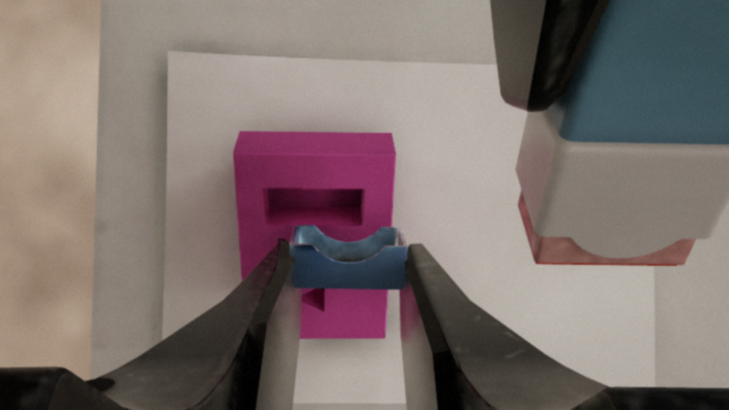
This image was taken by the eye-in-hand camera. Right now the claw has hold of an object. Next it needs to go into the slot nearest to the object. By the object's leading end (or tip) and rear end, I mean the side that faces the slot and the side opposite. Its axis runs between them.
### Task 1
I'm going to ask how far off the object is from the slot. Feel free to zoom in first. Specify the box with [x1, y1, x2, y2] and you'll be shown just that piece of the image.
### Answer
[200, 100, 490, 390]
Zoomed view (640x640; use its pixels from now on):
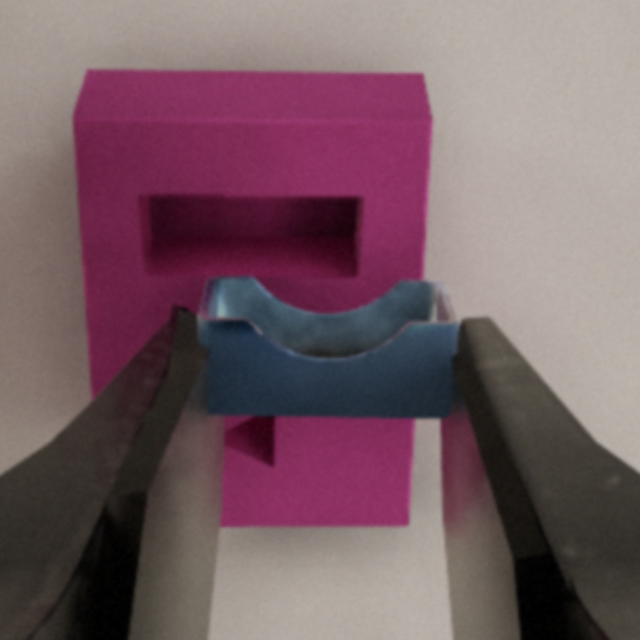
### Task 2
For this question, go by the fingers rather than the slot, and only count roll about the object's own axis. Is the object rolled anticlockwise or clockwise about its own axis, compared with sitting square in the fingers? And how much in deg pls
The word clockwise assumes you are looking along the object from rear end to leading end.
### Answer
Clockwise, 1°
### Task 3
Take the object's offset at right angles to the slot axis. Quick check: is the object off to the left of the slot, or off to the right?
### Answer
It's off to the right.
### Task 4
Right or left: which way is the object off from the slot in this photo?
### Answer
It's off to the right.
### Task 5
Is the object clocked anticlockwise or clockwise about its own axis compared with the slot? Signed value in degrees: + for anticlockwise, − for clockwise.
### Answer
-1
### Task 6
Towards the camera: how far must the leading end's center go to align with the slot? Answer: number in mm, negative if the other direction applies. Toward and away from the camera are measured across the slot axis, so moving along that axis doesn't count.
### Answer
-0.3
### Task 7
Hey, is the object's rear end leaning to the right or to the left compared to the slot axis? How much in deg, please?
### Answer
Left, 1°
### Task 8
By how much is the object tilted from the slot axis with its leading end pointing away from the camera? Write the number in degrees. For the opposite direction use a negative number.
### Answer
16
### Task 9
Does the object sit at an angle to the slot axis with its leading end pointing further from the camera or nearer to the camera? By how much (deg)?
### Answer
Further, 16°
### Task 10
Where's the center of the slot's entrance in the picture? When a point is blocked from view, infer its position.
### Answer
(251,237)
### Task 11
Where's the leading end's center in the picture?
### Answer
(325,322)
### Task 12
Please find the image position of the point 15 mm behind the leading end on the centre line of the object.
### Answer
(327,369)
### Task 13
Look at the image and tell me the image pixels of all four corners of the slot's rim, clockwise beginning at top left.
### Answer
(138,194), (364,196), (361,277), (142,276)
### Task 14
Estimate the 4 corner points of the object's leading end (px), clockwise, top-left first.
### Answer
(208,275), (444,279), (440,368), (207,364)
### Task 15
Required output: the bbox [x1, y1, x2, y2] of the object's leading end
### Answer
[207, 275, 444, 368]
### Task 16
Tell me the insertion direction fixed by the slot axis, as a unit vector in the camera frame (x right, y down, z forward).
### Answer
[-0.04, -0.48, 0.88]
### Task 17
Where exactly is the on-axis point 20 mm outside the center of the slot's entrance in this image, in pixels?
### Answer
(247,334)
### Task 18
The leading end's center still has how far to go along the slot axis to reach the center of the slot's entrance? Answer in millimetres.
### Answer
18.1 mm
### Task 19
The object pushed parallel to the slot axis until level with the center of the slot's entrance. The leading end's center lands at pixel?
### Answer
(322,235)
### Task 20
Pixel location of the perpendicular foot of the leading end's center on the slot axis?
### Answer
(247,324)
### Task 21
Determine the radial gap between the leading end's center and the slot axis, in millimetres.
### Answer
7.8 mm
